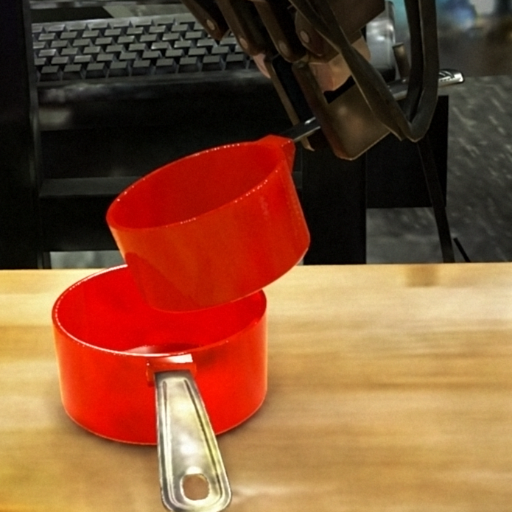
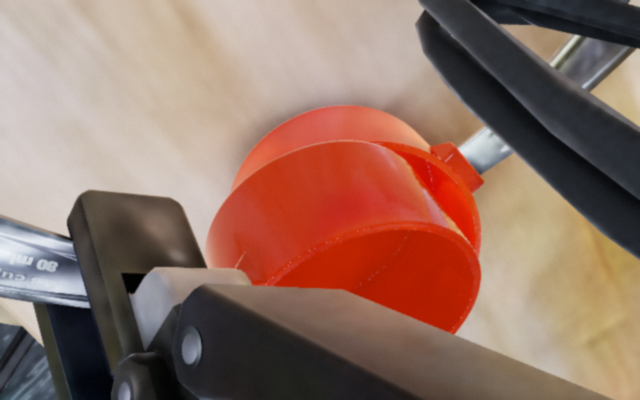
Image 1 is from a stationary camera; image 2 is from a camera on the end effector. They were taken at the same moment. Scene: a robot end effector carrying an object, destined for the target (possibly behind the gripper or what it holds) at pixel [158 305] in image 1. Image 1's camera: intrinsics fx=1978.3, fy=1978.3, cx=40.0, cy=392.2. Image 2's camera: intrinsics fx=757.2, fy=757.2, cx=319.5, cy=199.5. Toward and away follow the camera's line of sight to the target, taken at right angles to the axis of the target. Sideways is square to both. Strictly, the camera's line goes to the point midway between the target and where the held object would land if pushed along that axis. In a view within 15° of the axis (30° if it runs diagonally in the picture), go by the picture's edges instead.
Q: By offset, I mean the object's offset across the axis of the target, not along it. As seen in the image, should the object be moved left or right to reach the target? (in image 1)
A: Left

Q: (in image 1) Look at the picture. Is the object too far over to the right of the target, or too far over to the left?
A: right

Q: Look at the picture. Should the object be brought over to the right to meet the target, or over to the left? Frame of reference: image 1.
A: left

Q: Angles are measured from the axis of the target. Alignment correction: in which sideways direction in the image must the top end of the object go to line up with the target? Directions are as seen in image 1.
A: Right

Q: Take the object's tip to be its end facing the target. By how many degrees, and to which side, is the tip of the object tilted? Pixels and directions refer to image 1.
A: 17° to the right

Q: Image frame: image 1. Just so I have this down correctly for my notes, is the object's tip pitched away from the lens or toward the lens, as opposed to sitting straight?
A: Toward

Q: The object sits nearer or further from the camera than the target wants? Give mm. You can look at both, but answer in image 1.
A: Further, 3.2 mm.

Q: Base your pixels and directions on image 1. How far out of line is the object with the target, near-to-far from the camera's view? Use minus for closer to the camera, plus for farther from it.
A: +3.2 mm
